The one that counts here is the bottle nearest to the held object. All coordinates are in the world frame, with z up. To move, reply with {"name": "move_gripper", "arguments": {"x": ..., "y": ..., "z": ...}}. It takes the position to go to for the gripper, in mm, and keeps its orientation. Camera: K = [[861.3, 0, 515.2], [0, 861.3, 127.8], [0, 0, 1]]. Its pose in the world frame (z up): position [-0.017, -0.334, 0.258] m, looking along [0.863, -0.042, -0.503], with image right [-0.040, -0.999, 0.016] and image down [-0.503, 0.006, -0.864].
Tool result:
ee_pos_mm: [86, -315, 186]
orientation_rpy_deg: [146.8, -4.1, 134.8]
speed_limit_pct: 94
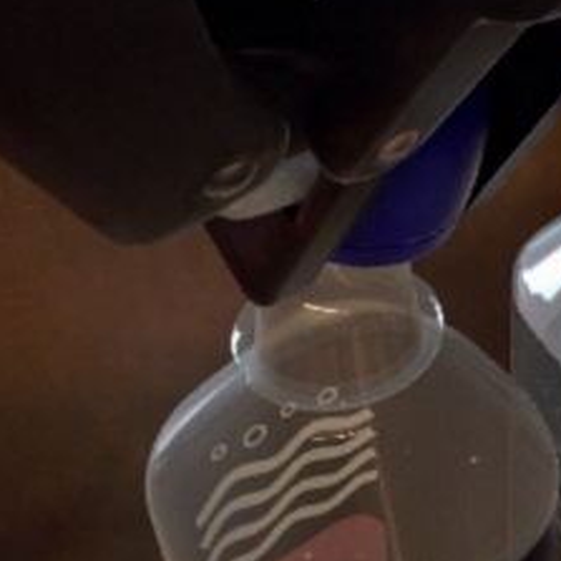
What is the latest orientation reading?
[146.8, -4.1, 134.8]
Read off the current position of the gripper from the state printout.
[86, -315, 186]
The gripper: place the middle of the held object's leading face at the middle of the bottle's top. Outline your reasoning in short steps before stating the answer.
Now at [86, -315, 186]
Move by [3, 6, -9]
x: 86 + 3 = 89
y: -315 + 6 = -309
z: 186 - 9 = 177
So: {"name": "move_gripper", "arguments": {"x": 89, "y": -309, "z": 177}}
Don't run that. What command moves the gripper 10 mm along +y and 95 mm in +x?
{"name": "move_gripper", "arguments": {"x": 181, "y": -305, "z": 186}}
